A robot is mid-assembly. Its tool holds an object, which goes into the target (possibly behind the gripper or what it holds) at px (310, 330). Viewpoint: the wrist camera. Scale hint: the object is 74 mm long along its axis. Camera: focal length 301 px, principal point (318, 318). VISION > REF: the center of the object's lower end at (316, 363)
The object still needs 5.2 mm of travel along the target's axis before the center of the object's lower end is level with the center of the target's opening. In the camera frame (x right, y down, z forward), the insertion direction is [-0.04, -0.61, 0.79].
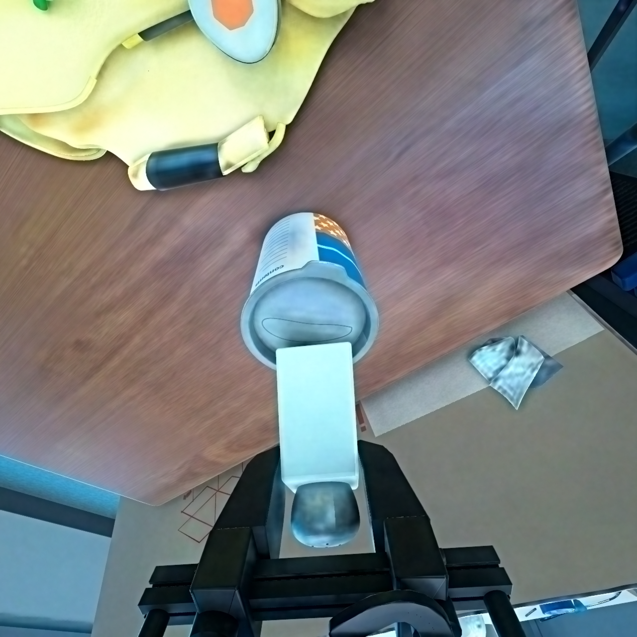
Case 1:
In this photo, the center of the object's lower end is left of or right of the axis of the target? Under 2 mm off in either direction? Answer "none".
Right

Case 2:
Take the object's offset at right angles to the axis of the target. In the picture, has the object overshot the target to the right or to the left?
It has overshot to the right.
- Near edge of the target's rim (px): (307, 277)
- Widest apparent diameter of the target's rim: 122 px
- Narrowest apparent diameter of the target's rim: 94 px
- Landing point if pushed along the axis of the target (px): (316, 356)
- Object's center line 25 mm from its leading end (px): (319, 411)

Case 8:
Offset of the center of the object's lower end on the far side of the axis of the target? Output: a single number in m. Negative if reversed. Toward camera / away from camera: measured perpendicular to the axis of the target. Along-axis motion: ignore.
0.017

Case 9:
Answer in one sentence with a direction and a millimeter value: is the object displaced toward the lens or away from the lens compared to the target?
It is displaced 17 mm away from the lens.

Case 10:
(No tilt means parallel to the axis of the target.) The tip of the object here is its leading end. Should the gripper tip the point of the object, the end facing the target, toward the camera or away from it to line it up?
Away from it

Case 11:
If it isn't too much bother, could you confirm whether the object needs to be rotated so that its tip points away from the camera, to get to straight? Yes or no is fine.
Yes
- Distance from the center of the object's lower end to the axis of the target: 0.018 m
